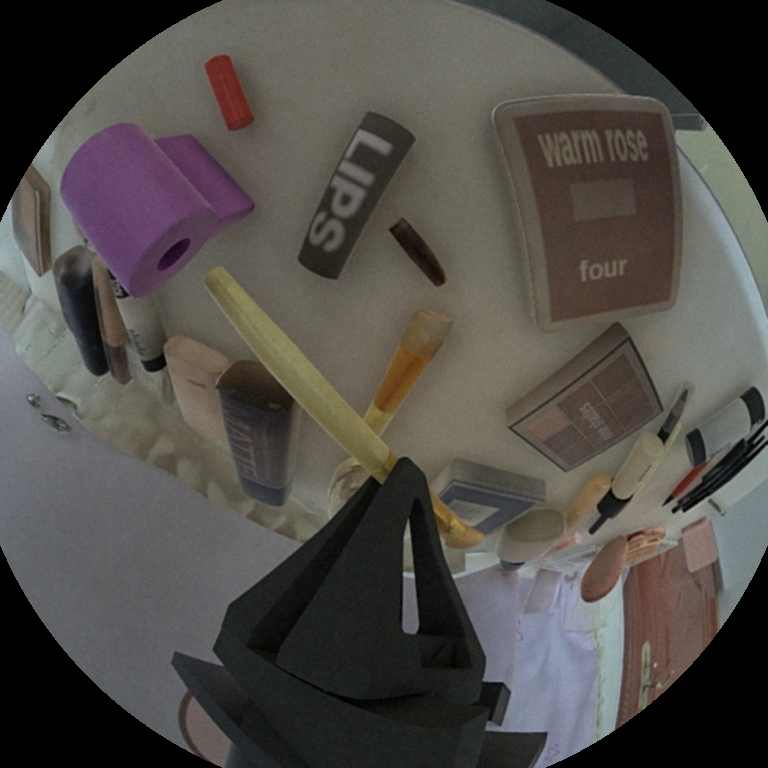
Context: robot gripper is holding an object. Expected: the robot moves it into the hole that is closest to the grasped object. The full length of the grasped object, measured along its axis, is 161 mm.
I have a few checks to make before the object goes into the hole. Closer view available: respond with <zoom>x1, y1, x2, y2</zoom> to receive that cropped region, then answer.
<zoom>120, 200, 340, 420</zoom>
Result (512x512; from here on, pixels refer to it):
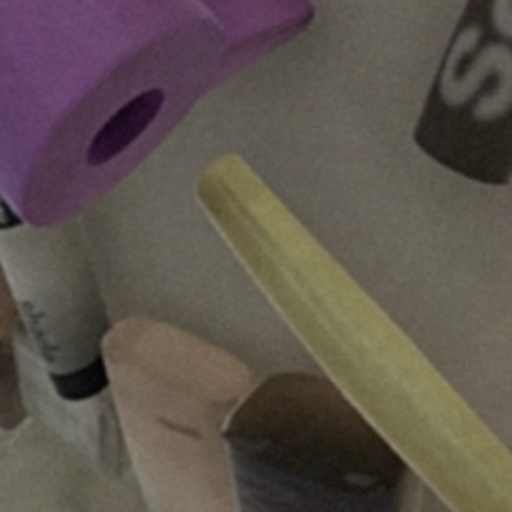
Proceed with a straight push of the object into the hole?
Not yet. Swing the object's back end 2.7° up in the image and 3.0° away from the camera, pivoting on its leading end. Shift the object 4.3 mm down in the image and 3.8 mm toward the camera. Then push it straight in.
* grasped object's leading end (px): (212, 170)
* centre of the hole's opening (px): (125, 127)
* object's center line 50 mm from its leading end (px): (469, 462)
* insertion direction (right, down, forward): [-0.59, -0.66, -0.46]
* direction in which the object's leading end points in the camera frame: [-0.58, -0.71, -0.40]
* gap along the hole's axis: 11.2 mm
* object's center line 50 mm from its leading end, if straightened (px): (477, 445)
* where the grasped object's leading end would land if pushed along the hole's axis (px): (158, 109)
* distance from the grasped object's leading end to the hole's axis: 5.7 mm
